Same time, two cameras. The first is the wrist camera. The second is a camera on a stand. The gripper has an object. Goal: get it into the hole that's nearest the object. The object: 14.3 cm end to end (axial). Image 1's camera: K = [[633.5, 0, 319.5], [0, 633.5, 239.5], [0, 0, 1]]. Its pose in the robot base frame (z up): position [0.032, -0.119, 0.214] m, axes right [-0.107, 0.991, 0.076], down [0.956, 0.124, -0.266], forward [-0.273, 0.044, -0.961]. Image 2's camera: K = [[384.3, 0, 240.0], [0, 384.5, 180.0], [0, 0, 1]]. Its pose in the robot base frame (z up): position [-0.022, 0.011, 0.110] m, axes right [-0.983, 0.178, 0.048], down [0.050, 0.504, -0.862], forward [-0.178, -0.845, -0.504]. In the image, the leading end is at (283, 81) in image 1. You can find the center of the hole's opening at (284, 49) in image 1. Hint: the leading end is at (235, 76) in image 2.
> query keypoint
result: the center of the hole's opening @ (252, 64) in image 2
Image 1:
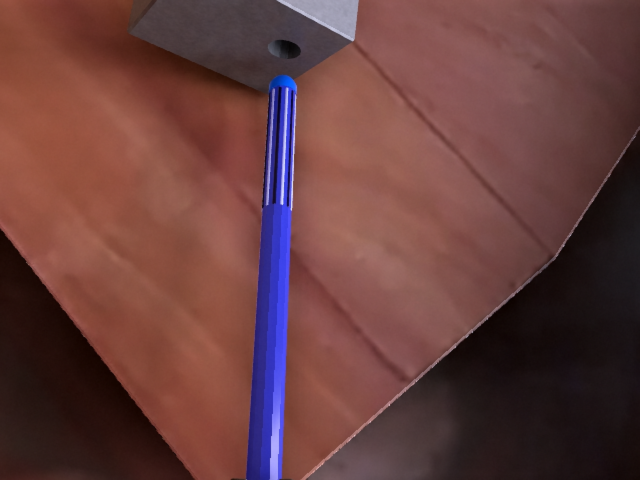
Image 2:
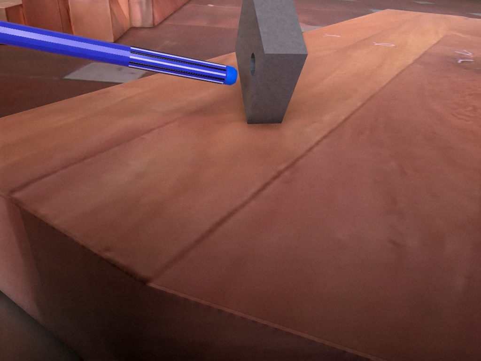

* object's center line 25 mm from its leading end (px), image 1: (278, 166)
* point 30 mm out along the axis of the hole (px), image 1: (268, 162)
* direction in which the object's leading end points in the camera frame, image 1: [0.01, -0.89, 0.46]
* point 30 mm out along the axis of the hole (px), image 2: (168, 64)
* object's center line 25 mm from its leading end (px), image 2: (165, 63)
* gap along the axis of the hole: 6 mm
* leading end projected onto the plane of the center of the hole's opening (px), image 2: (252, 76)
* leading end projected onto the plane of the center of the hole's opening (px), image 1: (286, 59)

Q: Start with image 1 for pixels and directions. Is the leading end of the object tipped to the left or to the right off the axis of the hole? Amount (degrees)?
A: 4° left

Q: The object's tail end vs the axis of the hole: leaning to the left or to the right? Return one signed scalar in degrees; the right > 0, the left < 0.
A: 4

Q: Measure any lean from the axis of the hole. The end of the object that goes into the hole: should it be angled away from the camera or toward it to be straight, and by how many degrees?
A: Toward the camera, 12°

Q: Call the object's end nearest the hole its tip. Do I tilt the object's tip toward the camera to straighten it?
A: Yes.

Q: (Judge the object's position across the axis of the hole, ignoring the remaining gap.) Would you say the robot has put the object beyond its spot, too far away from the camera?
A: Yes

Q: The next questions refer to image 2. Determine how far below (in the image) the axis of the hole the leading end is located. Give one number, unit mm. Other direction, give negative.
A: 4

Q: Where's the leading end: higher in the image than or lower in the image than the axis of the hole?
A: lower
